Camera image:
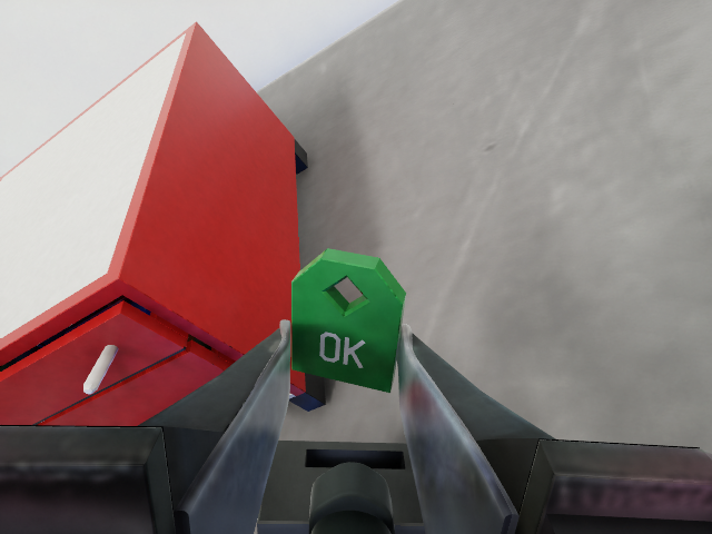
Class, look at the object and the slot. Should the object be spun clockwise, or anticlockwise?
anticlockwise
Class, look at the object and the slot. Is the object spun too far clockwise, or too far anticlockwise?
clockwise
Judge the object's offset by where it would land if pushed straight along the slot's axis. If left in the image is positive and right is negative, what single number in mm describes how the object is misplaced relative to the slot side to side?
+5.5 mm
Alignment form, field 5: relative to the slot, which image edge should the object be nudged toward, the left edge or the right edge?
Right edge
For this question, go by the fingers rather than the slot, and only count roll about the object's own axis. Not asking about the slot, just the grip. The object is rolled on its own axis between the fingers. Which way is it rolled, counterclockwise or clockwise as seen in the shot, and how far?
Clockwise, 15°
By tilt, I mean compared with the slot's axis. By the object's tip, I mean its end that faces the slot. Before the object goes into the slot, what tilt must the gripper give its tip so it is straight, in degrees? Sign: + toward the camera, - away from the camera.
+5°
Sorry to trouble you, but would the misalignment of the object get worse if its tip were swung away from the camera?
Yes
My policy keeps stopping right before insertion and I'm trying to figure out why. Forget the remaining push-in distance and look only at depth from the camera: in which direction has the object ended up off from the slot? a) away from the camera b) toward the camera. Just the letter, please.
a
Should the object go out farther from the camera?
No
